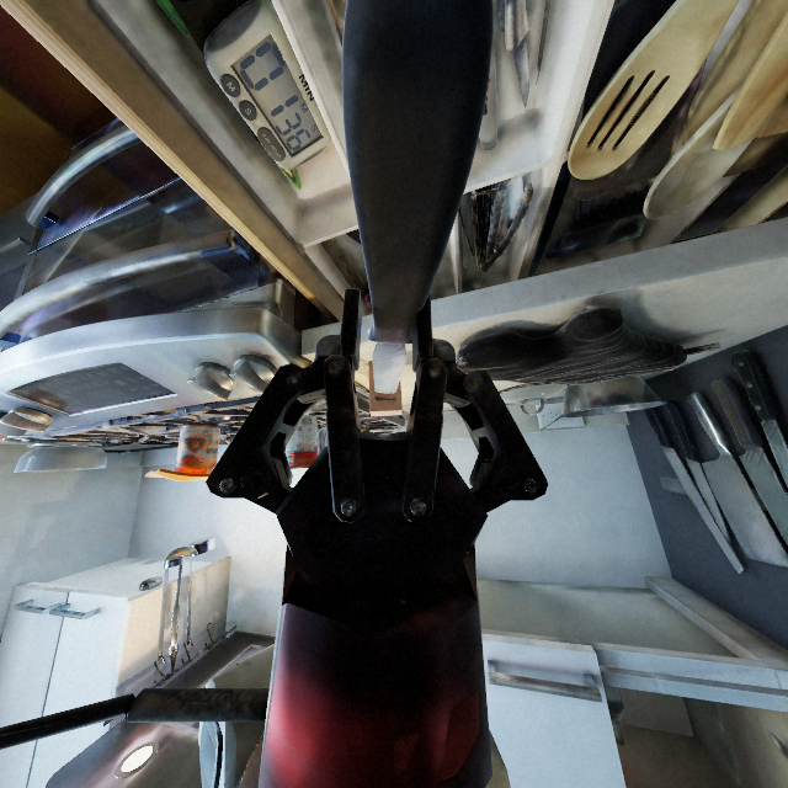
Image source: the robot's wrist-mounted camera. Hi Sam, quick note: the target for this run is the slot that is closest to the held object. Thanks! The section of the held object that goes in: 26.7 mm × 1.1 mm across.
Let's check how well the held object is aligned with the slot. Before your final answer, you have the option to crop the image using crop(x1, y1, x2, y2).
crop(320, 320, 450, 450)
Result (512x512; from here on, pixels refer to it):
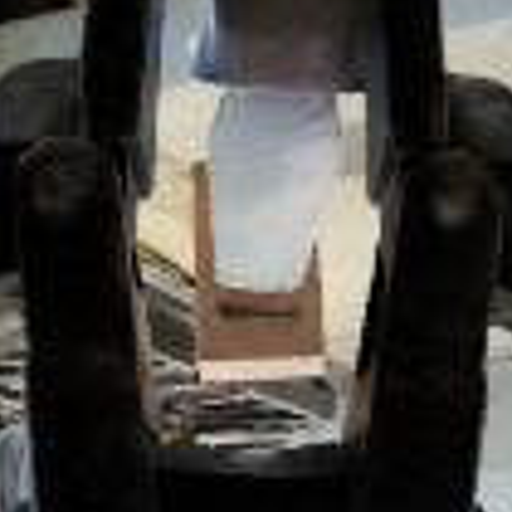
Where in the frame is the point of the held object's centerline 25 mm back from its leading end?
[260, 268]
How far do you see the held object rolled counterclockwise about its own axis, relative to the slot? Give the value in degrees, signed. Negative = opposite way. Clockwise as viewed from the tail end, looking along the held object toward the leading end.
-5
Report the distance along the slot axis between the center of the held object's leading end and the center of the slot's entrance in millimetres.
Can't tell exactly when looking along the axis: about 47 to 85 mm. A look from the side would help.
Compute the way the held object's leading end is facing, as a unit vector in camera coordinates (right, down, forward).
[-0.05, 0.24, 0.97]
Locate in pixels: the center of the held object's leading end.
[259, 288]
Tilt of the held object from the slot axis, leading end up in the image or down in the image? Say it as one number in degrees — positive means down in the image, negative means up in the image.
-1
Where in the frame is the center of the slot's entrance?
[257, 310]
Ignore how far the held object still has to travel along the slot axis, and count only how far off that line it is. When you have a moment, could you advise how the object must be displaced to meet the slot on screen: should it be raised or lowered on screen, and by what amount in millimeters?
Raised, 5.5 mm
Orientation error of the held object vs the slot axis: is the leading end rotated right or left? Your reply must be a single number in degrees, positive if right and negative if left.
-1
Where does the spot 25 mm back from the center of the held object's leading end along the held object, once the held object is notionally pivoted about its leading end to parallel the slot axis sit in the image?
[259, 267]
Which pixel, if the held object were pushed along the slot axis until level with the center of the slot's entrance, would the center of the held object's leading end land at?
[258, 324]
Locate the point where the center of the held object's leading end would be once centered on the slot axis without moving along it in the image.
[258, 272]
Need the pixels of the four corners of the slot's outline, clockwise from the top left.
[214, 303], [299, 299], [300, 316], [215, 320]
